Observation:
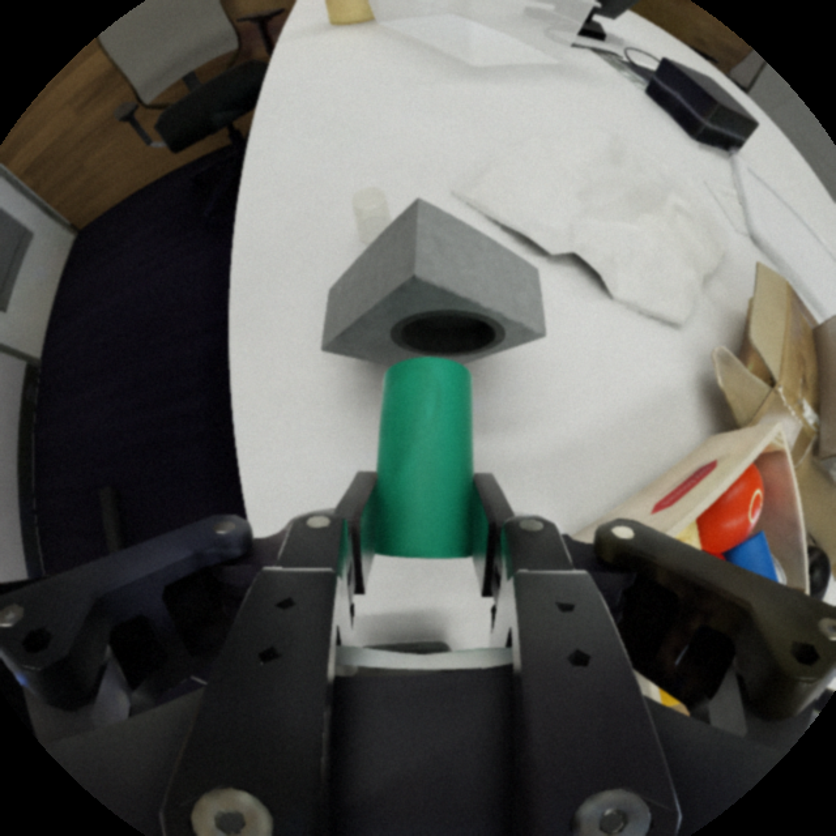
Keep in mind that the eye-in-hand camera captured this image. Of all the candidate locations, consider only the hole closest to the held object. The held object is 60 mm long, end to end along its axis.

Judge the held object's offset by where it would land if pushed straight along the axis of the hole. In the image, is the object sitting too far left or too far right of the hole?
Left
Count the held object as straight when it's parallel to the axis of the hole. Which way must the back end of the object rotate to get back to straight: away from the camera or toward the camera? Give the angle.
Away from the camera, 10°
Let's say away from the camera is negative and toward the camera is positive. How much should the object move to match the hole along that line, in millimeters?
-5.9 mm
